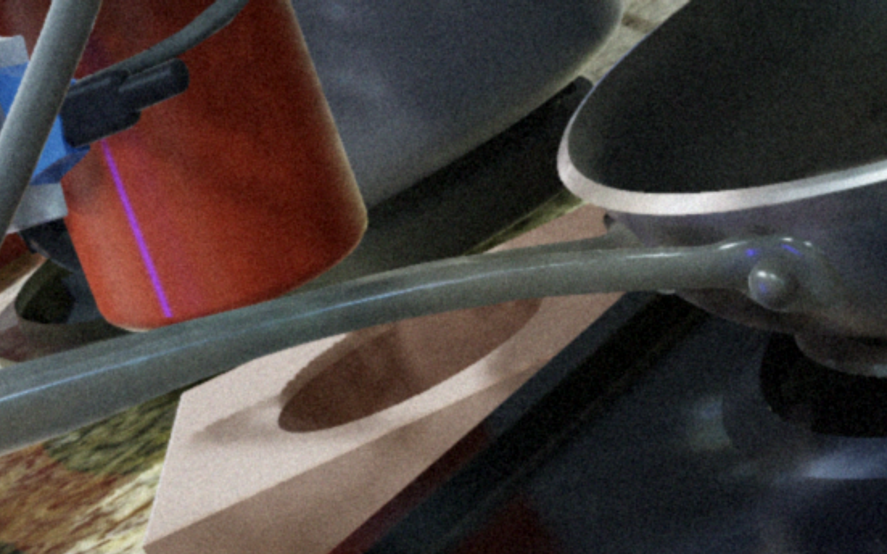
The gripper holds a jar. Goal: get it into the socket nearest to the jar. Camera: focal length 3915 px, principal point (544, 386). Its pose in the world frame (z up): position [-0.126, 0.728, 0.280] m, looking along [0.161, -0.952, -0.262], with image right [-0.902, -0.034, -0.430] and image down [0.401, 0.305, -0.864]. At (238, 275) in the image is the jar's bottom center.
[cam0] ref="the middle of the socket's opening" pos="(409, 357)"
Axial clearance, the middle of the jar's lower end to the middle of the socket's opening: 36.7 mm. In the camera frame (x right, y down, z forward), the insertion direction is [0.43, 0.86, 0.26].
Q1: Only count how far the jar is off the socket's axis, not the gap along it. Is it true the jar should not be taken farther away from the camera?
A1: Yes
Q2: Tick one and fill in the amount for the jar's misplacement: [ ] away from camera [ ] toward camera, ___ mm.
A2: Away from camera, 10.5 mm
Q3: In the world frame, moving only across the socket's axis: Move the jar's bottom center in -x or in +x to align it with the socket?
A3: -x
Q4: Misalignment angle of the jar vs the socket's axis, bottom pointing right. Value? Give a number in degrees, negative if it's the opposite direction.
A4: -7
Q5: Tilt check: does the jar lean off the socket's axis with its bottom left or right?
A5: left
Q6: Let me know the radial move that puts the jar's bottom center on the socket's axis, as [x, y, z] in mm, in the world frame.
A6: [-30.6, 4.2, 0.0]
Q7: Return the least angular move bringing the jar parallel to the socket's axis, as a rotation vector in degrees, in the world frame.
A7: [3, 7, 0]
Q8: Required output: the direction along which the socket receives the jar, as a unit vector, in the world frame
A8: [0.00, 0.00, -1.00]
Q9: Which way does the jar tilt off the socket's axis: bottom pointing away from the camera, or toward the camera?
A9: away
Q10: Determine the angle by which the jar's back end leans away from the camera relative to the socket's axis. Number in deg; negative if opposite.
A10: -4
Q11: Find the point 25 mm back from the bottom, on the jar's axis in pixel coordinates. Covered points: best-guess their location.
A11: (205, 186)
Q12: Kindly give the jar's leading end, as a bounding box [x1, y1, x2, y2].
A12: [111, 218, 366, 335]
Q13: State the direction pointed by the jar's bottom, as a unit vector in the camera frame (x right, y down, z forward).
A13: [0.31, 0.89, 0.32]
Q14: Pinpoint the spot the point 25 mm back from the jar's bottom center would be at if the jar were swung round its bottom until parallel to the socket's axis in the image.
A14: (194, 189)
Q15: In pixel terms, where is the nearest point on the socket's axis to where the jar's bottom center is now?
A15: (345, 231)
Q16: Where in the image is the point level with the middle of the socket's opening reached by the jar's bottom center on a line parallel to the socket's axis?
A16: (303, 401)
